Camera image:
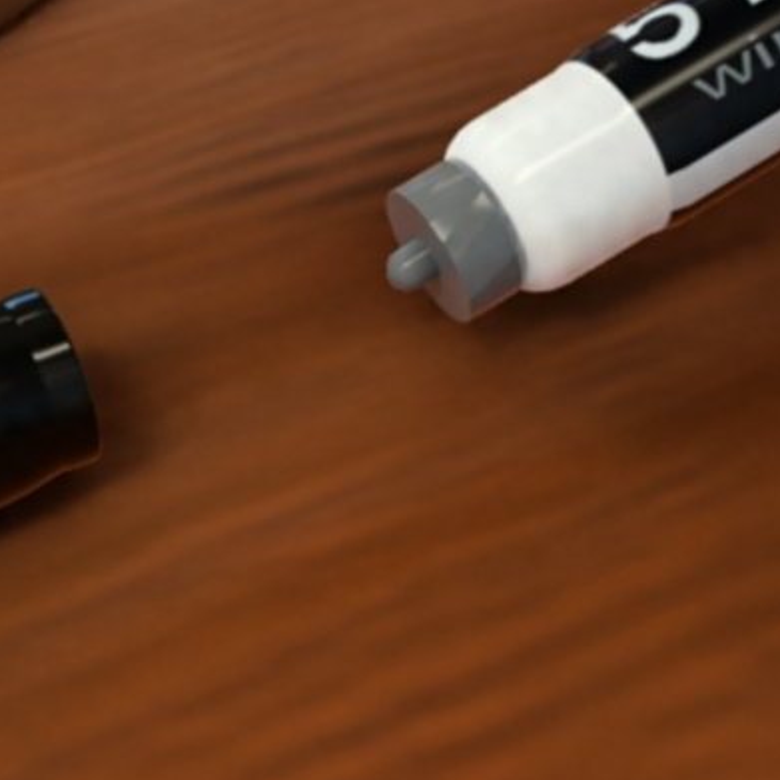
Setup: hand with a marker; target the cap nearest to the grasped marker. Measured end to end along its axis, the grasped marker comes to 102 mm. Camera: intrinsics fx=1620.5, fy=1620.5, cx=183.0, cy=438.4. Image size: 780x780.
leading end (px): (389, 280)
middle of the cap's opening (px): (65, 373)
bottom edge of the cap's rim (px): (95, 451)
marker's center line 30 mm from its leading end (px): (677, 107)
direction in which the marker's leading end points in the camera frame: [-0.85, 0.51, -0.08]
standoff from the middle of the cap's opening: 29.1 mm
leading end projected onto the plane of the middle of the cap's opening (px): (80, 397)
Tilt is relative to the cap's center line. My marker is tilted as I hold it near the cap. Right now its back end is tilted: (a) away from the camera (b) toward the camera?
b
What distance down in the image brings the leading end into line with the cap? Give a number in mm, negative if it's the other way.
-2.3
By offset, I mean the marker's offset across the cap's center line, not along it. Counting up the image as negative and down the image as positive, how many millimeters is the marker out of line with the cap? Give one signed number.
+2.3 mm
